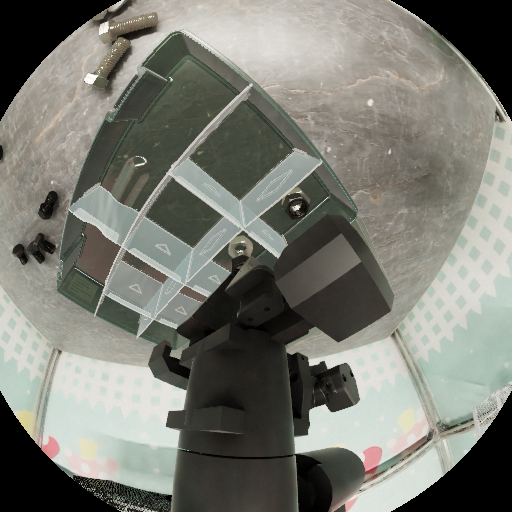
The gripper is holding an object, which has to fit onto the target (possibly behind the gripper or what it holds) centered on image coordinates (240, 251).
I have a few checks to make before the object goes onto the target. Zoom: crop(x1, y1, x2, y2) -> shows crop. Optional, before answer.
crop(170, 210, 270, 310)
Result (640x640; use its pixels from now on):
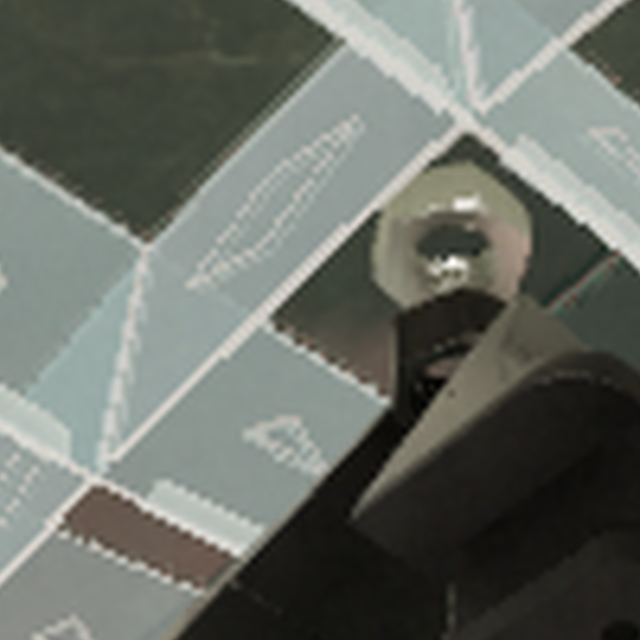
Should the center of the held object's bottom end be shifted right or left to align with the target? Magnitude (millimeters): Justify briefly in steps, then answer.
Leading end at [458, 341], target at [453, 266]
Gap along the axis ≈ 15.7 mm
Pushed straight on, it lands at [452, 277]
Its miss has a component of 2.8 px left
Scale that way ≈ 6.24 px/mm
Offset = 2.8 / 6.24 = 0.4 mm
Final answer: Right, 0.4 mm
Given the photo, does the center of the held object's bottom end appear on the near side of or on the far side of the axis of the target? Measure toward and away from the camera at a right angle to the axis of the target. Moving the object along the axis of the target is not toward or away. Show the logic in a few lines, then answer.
Leading end at [458, 341], target at [453, 266]
Gap along the axis ≈ 15.7 mm
Pushed straight on, it lands at [452, 277]
Its miss has a component of 10.6 px to the far side
Scale that way ≈ 4.94 px/mm
Offset = 10.6 / 4.94 = 2.1 mm
Final answer: Far side
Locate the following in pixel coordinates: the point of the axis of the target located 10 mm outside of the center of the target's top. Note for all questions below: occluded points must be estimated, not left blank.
[458, 306]
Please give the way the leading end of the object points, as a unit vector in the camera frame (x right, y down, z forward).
[-0.14, -0.66, 0.74]
